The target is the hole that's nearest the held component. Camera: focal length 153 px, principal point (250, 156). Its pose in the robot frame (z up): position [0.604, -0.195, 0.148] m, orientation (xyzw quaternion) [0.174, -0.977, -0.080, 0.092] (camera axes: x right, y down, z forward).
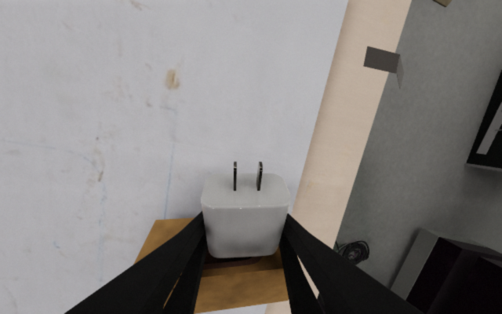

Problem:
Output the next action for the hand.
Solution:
Tilt the held component's rear end 2° away from the camera, pivoting on its leading end. Twist it 2° counterclockwise, as seen from its rear end. Move the held component 16.1 mm left and 1.6 mm away from the camera. Then guide it straight in.

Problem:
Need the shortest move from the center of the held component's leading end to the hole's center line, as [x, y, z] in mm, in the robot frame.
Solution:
[15.3, 4.8, -2.2]

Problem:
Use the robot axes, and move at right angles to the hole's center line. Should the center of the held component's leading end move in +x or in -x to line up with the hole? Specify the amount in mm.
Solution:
15.3 mm +x

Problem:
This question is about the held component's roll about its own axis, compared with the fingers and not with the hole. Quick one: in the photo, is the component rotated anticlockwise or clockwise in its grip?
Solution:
It's rotated anticlockwise in its grip.

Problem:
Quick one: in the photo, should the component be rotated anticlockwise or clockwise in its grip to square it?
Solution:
It should be rotated clockwise in its grip.

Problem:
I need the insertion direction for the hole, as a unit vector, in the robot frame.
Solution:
[-0.32, 0.90, -0.31]

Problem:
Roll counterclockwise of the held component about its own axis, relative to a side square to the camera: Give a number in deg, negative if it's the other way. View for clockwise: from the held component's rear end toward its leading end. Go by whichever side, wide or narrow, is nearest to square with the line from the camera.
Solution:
+6

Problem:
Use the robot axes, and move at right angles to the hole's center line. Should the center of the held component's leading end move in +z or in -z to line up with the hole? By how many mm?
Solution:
2.2 mm -z
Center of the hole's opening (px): (221, 240)
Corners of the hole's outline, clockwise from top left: (190, 224), (251, 221), (257, 259), (179, 266)
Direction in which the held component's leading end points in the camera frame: [-0.06, 0.86, 0.51]
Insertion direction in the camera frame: [-0.07, 0.88, 0.48]
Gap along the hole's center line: 4.2 mm
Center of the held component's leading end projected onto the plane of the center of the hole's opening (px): (243, 241)
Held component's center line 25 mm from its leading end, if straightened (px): (244, 213)
